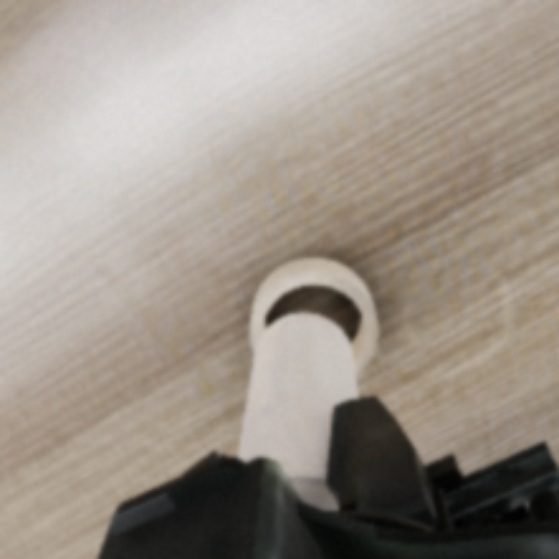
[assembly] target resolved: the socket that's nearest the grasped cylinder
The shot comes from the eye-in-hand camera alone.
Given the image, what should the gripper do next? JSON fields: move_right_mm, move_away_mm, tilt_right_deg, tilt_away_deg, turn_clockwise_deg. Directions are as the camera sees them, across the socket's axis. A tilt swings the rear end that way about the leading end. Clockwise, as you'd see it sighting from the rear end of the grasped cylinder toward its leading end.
{"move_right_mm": 3.6, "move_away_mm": -2.2, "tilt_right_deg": 1, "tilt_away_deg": 1, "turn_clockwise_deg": 0}

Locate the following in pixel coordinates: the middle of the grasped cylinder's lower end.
(303, 358)

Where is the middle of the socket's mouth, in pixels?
(314, 333)

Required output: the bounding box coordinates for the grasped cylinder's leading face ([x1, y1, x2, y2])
[254, 312, 352, 402]

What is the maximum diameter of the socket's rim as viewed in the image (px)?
102 px

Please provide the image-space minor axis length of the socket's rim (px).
95 px

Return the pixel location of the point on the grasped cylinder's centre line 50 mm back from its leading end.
(302, 437)

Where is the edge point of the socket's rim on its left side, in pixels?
(262, 335)

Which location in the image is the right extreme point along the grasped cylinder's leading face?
(352, 356)

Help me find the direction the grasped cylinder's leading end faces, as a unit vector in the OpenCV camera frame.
[0.07, -0.43, 0.90]

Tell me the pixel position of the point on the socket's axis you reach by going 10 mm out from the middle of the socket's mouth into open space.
(315, 345)

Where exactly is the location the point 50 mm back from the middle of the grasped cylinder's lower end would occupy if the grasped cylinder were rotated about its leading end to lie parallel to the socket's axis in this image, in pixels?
(305, 440)

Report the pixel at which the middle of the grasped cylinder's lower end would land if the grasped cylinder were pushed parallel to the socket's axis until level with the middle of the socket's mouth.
(303, 340)
